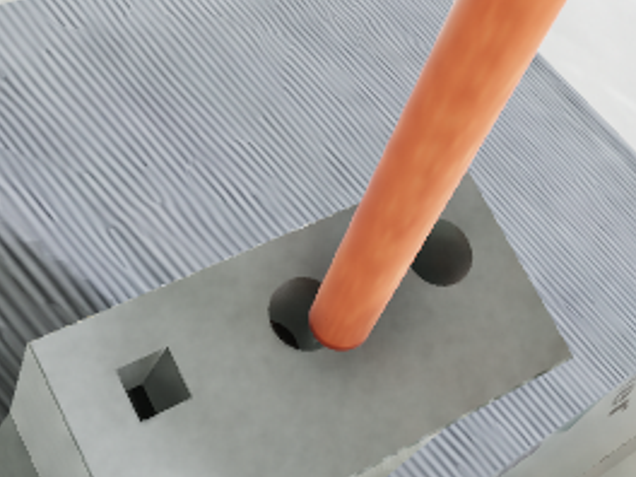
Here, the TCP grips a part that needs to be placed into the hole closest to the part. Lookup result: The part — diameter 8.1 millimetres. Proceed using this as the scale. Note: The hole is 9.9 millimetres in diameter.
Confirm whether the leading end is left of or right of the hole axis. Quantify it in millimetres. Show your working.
Leading end at (338, 323), hole at (305, 313)
Gap along the axis ≈ 0.7 mm
Pushed straight in, it lands at (336, 325)
Its miss has a component of 31.2 px right
Scale that way ≈ 7.48 px/mm
Offset = 31.2 / 7.48 = 4.2 mm
=> 4.2 mm right
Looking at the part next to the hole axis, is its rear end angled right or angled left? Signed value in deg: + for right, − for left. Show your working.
Leading end at (338, 323)
50 mm back along its center line: (456, 99)
If it were straight, that would be at (507, 171)
The difference has a component of 44.3 px left
At about 10.2 px/mm, that's 44.3 / 10.2 = 4.3 mm
Its rear end leans asin(4.3 / 50) = 5° that way, so its leading end points right
=> -5
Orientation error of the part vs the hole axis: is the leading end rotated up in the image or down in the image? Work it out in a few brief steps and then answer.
Leading end at (338, 323)
50 mm back along its center line: (456, 99)
If it were straight, that would be at (507, 171)
The difference has a component of 68.9 px up in the image
At about 9.93 px/mm, that's 68.9 / 9.93 = 6.9 mm
Its rear end leans asin(6.9 / 50) = 8° that way, so its leading end points down in the image
=> Down
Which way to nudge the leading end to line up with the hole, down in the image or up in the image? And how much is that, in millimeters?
1.1 mm up
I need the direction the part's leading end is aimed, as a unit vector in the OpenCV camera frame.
[-0.22, 0.49, 0.84]
